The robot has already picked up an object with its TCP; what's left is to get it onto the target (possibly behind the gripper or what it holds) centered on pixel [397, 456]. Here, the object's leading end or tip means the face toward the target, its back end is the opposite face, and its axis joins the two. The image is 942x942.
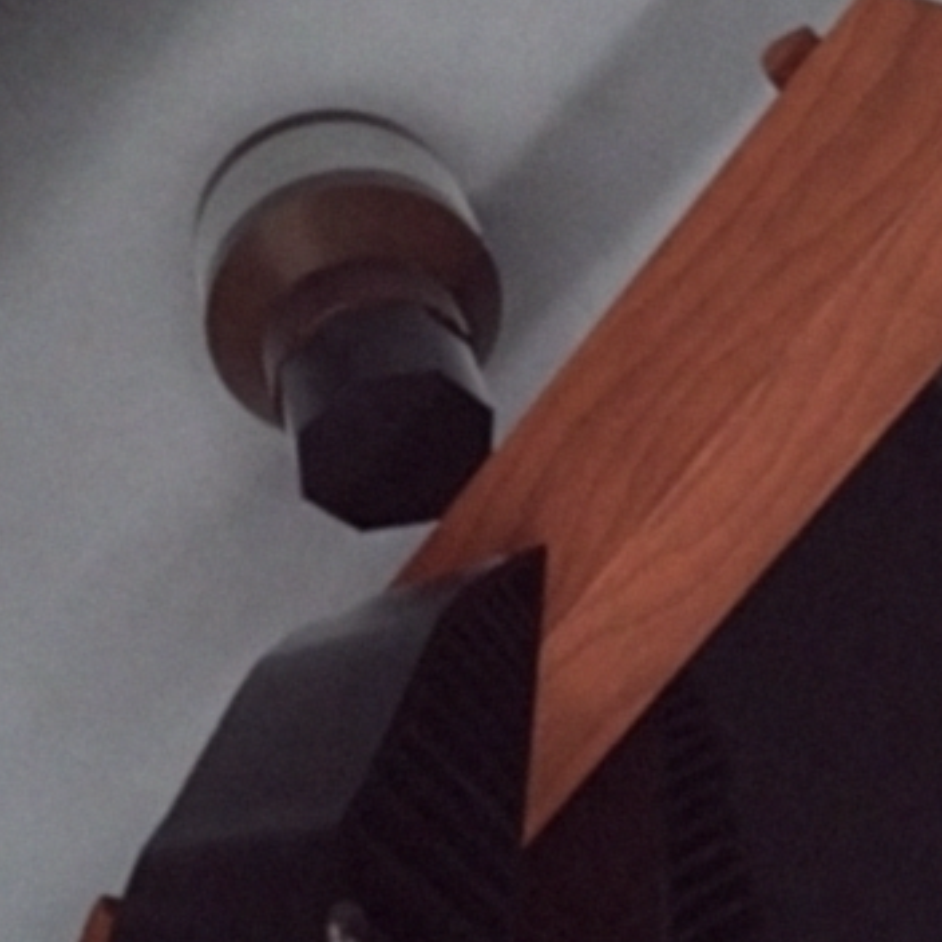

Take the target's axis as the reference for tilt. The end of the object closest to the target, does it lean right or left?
It leans left.
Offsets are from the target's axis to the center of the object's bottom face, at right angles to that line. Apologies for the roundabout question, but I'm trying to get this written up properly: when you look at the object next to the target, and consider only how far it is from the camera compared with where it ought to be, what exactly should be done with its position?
Move it farther from the camera
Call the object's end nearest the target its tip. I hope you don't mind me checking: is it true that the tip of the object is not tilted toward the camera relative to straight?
Yes
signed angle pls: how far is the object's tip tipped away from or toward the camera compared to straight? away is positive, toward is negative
+3.0°
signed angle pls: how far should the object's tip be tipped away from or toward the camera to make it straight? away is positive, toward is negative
-3.0°
